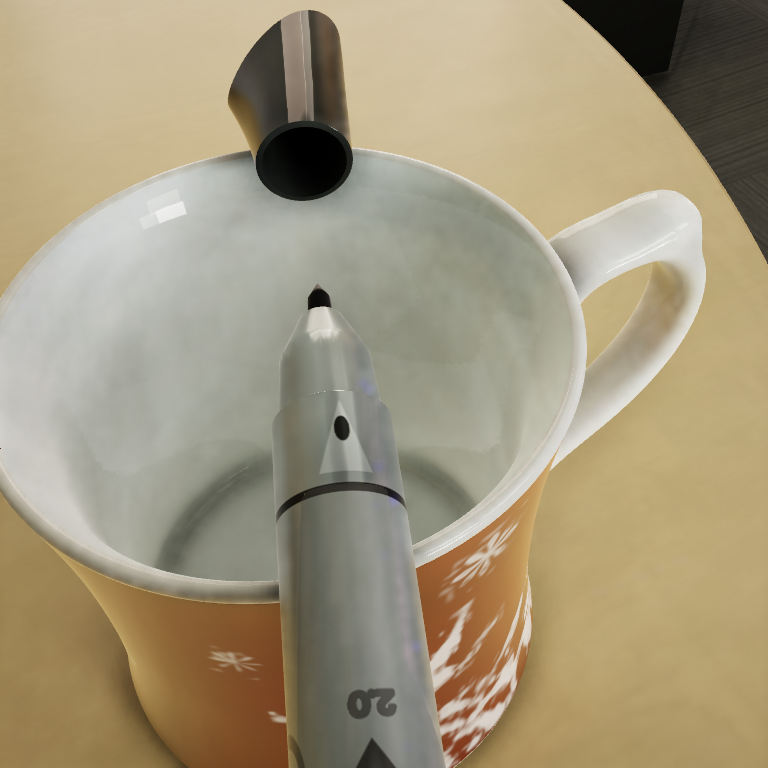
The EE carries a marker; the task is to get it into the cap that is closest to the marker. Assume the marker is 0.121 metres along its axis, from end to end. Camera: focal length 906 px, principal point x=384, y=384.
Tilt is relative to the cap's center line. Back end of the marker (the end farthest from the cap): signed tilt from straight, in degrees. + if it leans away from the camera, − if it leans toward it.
4°

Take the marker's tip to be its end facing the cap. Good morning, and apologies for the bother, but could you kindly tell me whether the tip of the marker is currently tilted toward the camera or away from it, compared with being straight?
Toward

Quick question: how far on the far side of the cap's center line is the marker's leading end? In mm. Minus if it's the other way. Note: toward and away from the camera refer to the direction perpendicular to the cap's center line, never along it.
-3.4

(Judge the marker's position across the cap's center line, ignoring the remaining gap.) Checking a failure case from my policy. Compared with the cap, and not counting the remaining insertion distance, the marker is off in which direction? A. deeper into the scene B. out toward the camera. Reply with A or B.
B
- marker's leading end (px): x=317, y=283
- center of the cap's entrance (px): x=304, y=162
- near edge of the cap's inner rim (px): x=300, y=126
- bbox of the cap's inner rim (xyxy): [262, 126, 346, 196]
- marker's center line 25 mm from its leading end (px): x=332, y=432
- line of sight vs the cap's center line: 36°
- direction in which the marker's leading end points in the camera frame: [-0.12, -0.80, 0.59]

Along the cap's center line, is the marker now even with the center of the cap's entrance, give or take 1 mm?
no
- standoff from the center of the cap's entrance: 32.6 mm
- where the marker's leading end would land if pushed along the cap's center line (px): x=302, y=145
